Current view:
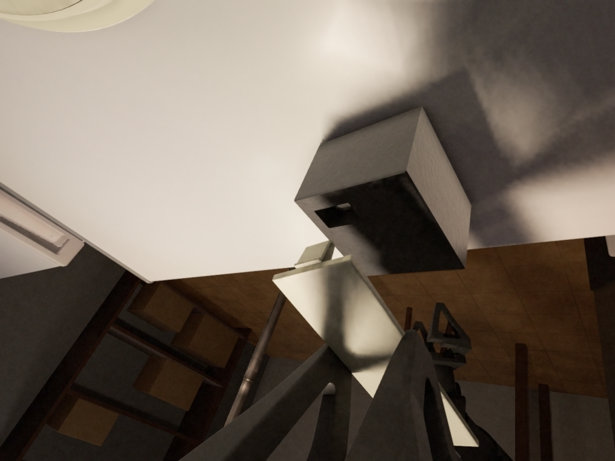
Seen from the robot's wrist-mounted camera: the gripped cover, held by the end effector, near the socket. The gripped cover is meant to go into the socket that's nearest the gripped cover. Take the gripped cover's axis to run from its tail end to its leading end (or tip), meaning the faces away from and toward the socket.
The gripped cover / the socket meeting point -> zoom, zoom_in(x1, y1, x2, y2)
zoom_in(270, 160, 410, 300)
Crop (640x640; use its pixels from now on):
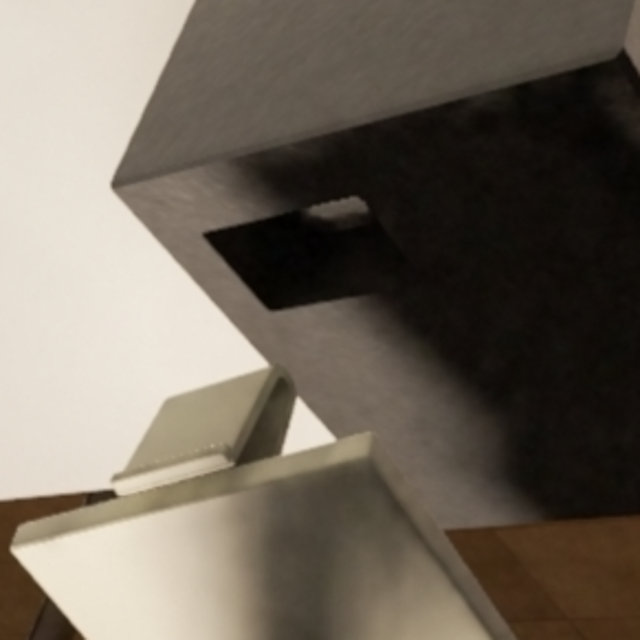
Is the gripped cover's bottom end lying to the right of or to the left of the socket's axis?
left
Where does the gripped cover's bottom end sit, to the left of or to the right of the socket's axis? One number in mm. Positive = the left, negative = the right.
+2.0
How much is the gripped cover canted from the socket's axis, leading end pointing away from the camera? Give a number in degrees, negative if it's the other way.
+14
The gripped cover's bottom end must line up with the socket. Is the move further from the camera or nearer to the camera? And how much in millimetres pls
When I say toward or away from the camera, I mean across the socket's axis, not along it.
0.5 mm further
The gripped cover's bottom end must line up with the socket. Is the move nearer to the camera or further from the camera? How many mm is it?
0.5 mm further
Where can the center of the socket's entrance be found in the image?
[311, 258]
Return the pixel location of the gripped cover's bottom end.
[234, 388]
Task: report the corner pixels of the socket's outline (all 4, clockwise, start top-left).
[198, 232], [359, 196], [427, 284], [269, 313]
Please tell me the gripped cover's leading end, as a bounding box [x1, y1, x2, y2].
[167, 353, 302, 421]
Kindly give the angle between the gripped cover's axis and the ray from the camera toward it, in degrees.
45
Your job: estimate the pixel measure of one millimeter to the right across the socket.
13.3
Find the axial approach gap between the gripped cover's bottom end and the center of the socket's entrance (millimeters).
13.5
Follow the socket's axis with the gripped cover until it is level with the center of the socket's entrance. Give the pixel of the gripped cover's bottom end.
[287, 245]
